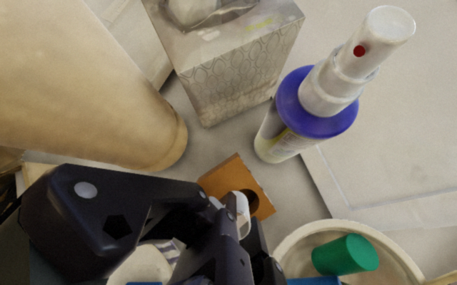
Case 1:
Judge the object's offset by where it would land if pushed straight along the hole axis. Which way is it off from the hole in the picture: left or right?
Left
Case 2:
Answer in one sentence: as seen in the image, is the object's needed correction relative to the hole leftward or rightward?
Its needed correction is rightward.
